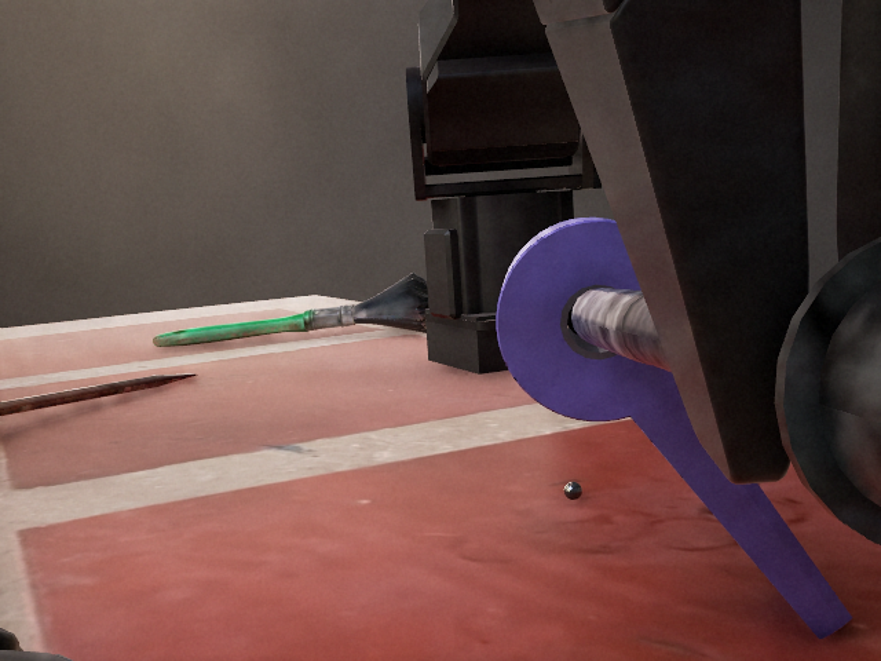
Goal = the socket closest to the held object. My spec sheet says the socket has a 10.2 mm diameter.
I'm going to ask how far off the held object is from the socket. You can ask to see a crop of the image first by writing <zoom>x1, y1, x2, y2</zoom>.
<zoom>500, 220, 660, 380</zoom>
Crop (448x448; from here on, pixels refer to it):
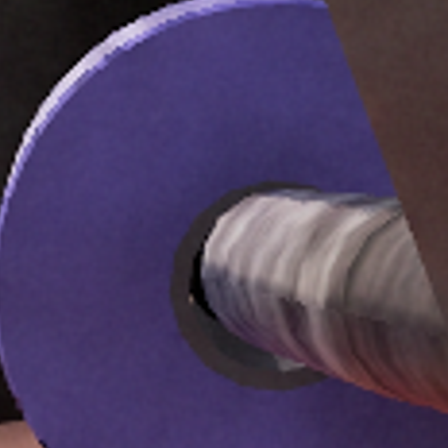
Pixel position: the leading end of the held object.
(276,268)
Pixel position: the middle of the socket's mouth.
(276,286)
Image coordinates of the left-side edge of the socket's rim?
(188,285)
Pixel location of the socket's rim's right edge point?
(364,287)
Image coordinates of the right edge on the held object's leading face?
(355,269)
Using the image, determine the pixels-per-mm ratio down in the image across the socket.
16.6
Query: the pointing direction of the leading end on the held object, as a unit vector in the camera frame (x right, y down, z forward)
[-0.02, -0.05, 1.00]
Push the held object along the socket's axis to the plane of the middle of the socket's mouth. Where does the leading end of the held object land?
(271,259)
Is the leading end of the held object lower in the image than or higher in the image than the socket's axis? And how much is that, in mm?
2 mm higher
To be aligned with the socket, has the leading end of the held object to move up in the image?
No
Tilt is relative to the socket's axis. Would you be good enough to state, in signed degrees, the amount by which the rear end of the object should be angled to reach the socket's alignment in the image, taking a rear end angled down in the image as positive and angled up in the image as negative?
+4°
